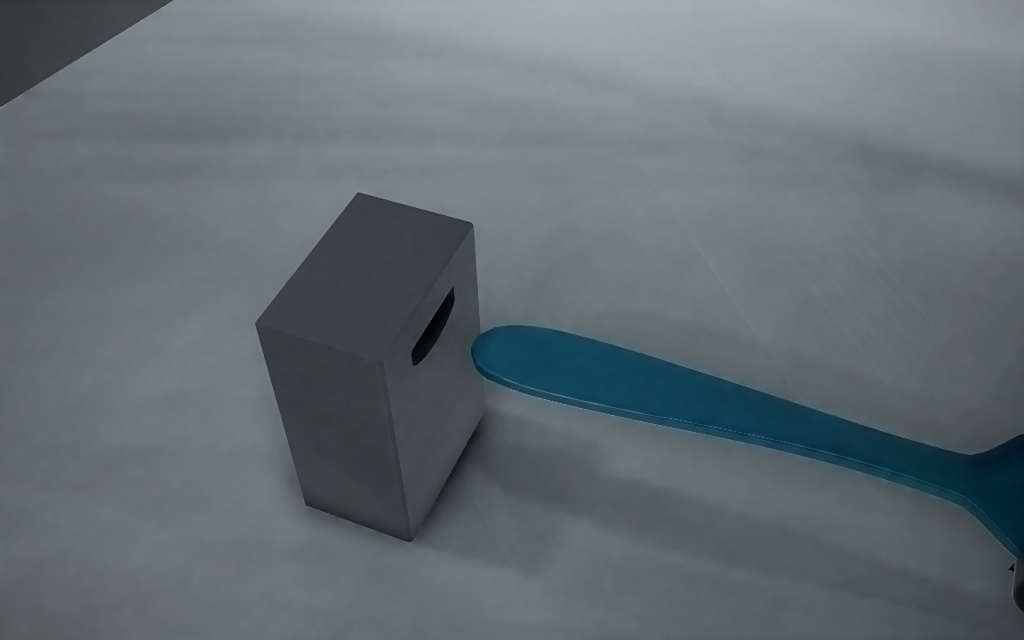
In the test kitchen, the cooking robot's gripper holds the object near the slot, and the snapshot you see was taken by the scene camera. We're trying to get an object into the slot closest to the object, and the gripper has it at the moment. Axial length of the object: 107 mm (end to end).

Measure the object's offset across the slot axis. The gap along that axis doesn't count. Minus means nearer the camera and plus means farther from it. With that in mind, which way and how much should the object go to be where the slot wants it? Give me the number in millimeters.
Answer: -7.7 mm

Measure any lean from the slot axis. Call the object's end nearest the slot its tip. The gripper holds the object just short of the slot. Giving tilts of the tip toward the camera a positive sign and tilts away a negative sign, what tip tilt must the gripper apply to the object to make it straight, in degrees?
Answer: -4°

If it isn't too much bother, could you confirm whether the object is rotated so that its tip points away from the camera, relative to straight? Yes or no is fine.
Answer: No
